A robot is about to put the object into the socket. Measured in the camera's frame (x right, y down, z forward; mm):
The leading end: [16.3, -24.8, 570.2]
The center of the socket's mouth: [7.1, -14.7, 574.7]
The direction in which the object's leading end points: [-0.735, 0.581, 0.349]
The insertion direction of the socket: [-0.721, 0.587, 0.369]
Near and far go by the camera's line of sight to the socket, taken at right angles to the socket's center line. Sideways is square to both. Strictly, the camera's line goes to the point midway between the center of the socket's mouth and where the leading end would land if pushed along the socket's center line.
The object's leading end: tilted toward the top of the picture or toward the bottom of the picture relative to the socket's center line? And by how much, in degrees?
up, 1°

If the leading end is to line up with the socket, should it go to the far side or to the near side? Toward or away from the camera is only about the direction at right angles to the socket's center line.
near side

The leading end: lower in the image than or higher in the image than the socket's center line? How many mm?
higher, 2.0 mm

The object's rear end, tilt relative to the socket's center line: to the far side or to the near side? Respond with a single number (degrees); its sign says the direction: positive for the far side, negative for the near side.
1
